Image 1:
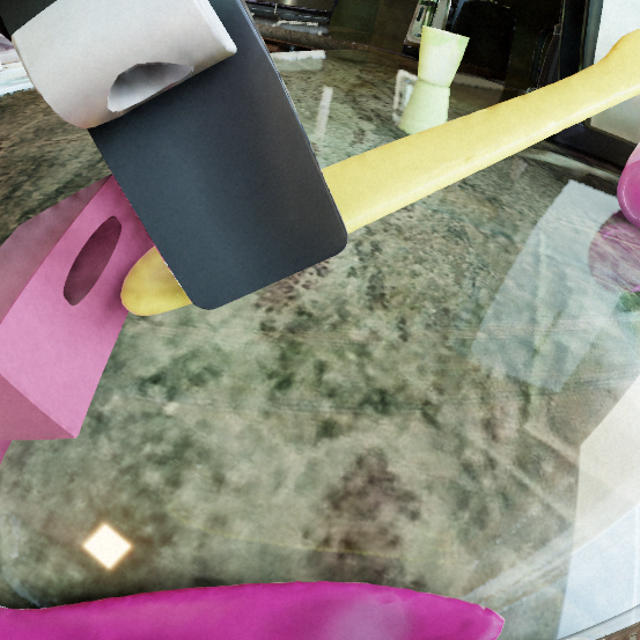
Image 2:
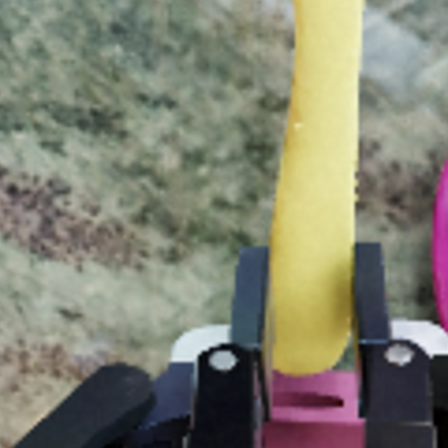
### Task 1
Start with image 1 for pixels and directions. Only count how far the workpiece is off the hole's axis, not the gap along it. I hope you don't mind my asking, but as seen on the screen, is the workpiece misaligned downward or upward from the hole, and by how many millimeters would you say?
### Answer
Downward, 7.3 mm

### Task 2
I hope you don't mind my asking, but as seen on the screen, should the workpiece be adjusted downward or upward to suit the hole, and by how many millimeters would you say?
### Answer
Upward, 7.3 mm

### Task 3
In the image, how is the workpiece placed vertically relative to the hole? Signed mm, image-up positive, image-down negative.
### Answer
-7.3 mm

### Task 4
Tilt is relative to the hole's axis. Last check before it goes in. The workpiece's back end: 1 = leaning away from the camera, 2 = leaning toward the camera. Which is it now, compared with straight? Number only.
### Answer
1

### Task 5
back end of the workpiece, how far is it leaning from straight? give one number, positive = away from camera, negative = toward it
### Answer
+6°

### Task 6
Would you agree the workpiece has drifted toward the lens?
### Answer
No

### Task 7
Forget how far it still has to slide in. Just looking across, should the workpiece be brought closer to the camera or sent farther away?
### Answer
closer

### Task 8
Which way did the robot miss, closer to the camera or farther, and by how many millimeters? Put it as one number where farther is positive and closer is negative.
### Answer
+2.0 mm

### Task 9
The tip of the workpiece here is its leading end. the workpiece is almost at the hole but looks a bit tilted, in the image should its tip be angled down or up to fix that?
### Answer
its tip should be angled up.

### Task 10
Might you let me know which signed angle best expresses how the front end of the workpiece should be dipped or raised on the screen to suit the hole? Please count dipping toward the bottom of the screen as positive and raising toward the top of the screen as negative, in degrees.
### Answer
-4°
